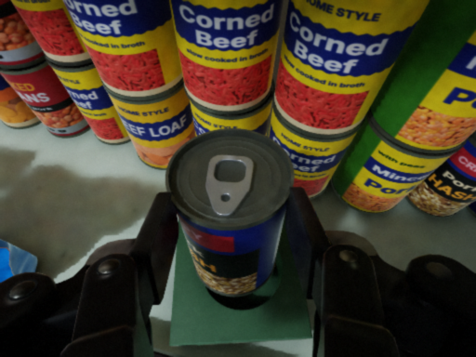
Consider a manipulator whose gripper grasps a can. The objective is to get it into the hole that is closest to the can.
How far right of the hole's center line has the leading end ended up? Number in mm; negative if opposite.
-4
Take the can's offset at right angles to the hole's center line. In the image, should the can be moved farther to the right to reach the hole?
Yes
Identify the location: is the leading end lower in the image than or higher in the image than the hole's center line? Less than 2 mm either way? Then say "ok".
Higher
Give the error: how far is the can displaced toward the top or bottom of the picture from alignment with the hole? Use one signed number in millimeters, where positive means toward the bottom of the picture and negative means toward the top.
-3 mm
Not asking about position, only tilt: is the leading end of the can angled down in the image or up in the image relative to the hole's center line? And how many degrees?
Down, 8°
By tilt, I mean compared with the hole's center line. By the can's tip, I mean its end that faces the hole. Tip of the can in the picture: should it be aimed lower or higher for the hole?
higher
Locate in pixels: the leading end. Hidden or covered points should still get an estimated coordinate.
(234, 253)
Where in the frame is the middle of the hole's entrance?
(241, 265)
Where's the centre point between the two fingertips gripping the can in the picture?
(231, 206)
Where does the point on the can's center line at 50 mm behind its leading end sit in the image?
(232, 212)
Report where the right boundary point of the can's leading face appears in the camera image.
(275, 253)
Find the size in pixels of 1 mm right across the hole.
1.5
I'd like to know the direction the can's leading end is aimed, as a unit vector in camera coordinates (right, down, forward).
[0.02, 0.63, 0.77]
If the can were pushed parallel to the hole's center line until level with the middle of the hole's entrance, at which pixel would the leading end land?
(235, 260)
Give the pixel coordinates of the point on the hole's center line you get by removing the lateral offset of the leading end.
(241, 259)
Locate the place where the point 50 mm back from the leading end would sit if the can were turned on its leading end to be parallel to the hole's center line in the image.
(232, 224)
